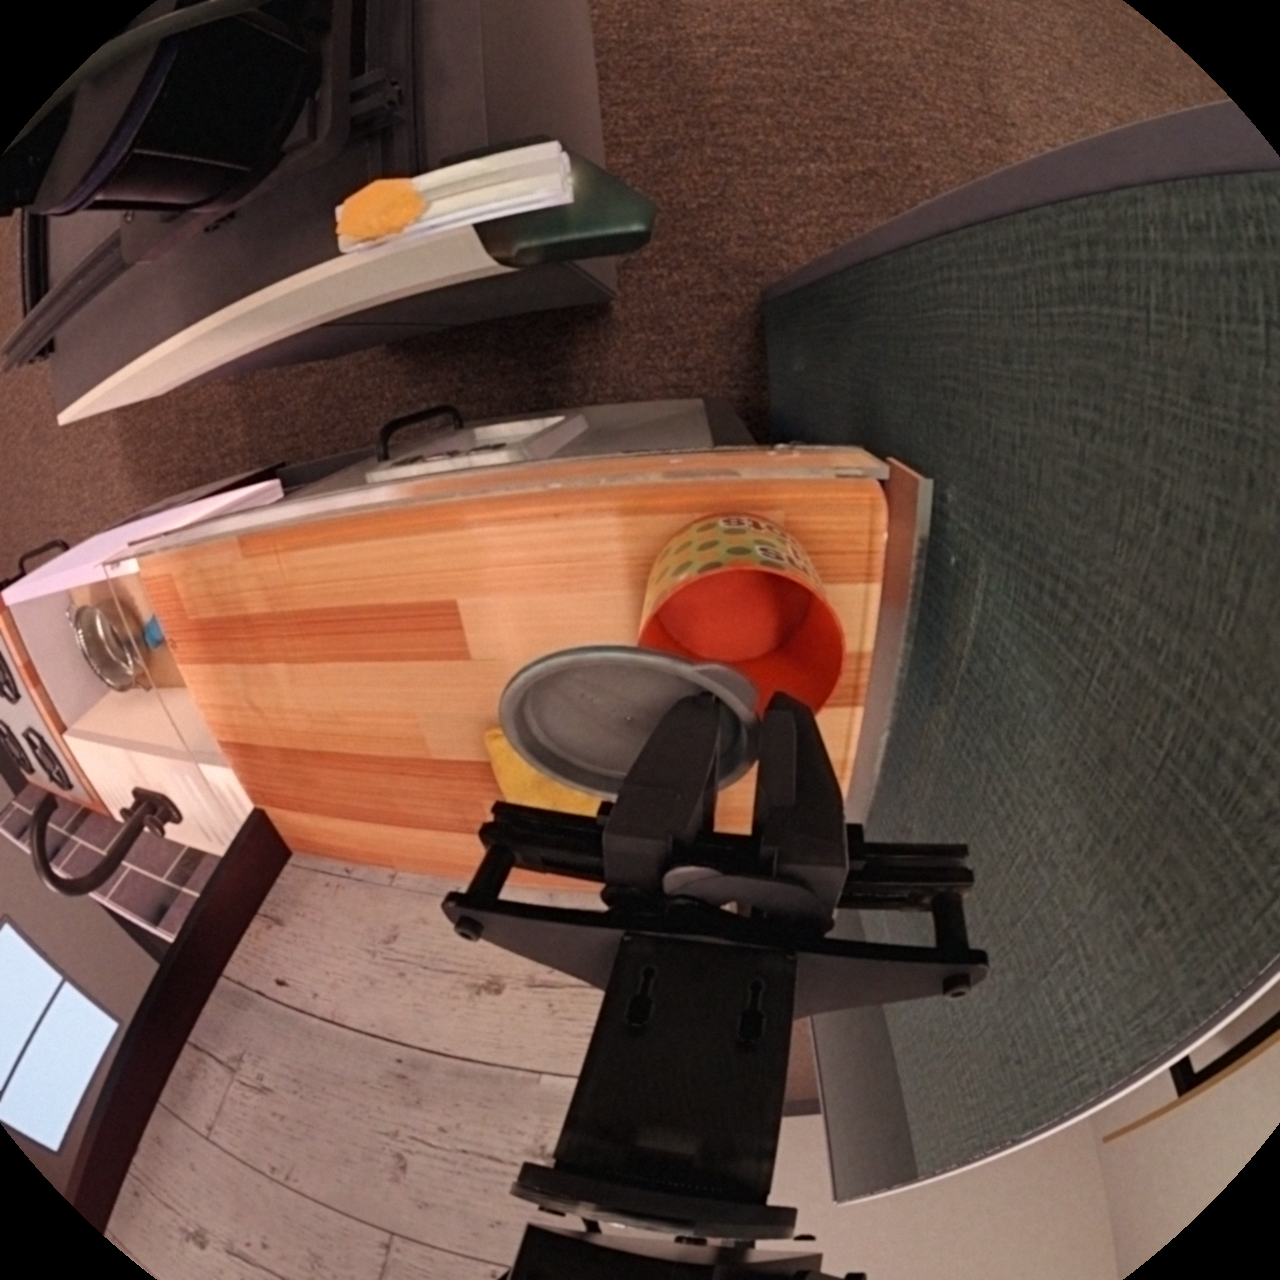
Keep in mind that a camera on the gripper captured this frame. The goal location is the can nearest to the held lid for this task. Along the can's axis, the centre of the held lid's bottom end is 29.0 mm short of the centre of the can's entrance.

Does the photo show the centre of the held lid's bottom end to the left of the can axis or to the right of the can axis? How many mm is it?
30.1 mm left
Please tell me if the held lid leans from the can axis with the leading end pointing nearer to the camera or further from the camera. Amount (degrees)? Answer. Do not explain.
16.2° nearer
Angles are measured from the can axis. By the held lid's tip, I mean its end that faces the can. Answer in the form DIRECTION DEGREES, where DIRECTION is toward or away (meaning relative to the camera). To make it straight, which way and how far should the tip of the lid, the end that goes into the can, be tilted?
away 16.2
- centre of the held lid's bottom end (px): [631, 720]
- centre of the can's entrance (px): [742, 665]
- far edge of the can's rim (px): [735, 744]
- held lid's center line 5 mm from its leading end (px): [628, 736]
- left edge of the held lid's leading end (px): [526, 713]
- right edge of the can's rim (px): [842, 666]
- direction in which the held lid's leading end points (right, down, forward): [0.11, -0.71, 0.69]
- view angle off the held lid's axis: 54.8°
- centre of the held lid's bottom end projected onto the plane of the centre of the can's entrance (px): [641, 661]
